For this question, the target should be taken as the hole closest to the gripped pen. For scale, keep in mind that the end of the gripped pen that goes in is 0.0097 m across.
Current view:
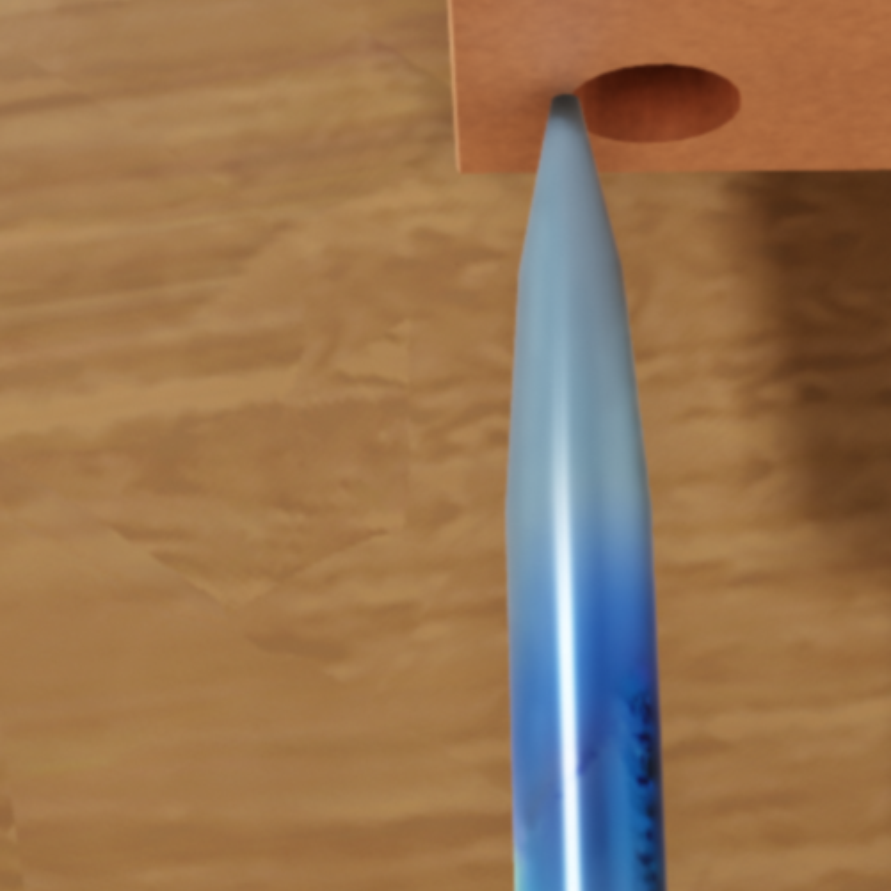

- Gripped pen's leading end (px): (565, 100)
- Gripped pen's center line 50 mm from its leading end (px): (585, 806)
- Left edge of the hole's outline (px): (566, 107)
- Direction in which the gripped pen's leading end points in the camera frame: [-0.01, -0.97, 0.26]
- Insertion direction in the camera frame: [0.01, -0.97, 0.25]
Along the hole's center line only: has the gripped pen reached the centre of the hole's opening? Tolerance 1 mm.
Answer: Yes
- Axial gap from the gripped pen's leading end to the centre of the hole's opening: 0.5 mm
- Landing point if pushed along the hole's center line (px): (565, 94)
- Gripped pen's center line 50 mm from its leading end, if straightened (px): (569, 808)
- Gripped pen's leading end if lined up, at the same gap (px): (654, 110)
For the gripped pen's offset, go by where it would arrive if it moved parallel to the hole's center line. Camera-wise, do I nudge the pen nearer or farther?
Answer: farther
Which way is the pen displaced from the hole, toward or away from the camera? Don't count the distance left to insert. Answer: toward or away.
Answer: toward
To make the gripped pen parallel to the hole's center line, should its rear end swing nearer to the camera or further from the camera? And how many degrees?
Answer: Further, 1°
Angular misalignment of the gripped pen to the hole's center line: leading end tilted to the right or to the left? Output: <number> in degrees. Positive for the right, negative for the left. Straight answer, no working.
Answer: -1
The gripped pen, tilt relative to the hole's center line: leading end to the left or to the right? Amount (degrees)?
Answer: Left, 1°
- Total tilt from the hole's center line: 1°
